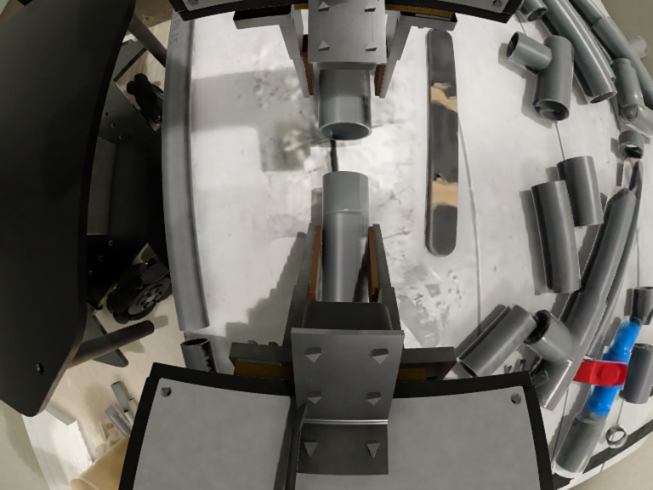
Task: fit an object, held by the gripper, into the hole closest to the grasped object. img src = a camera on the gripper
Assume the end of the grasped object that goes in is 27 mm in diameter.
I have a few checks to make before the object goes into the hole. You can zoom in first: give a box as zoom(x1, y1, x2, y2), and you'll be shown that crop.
zoom(210, 70, 480, 340)
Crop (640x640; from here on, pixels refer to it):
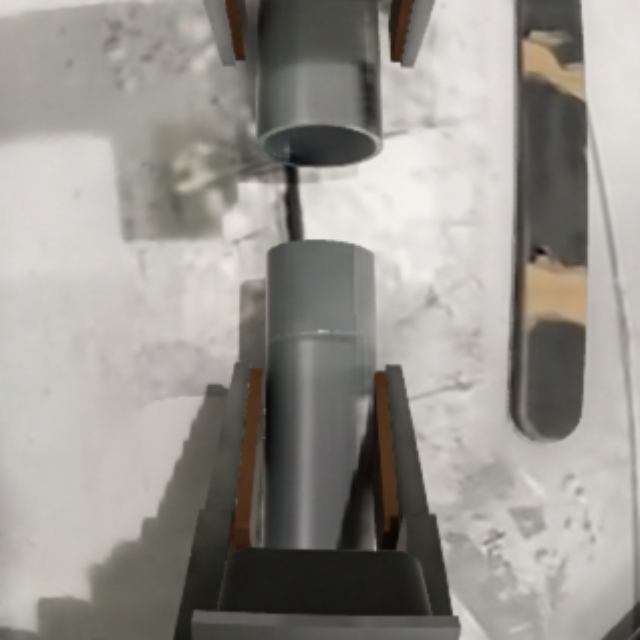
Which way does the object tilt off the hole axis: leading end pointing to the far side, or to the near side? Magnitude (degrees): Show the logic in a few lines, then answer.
If it were straight, the object would be seen about 78° from end-on
It's seen about 72° from end-on
Its rear end leans 78 - 72 = 6° to the near side, so its leading end points to the far side
Answer: far side, 6°
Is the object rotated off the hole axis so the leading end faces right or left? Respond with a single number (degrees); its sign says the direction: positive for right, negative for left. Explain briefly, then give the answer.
Leading end at (320, 256)
50 mm back along its center line: (315, 460)
If it were straight, that would be at (319, 460)
The difference has a component of 3.3 px left
At about 4.17 px/mm, that's 3.3 / 4.17 = 0.8 mm
Its rear end leans asin(0.8 / 50) = 1° that way, so its leading end points right
Answer: 1
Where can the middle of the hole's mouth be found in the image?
(319, 145)
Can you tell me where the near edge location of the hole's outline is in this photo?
(319, 123)
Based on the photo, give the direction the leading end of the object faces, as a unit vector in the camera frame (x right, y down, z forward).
[0.03, -1.00, 0.09]
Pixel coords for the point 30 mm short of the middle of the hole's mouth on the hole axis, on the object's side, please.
(319, 257)
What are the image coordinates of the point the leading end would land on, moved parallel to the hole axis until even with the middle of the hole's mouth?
(320, 143)
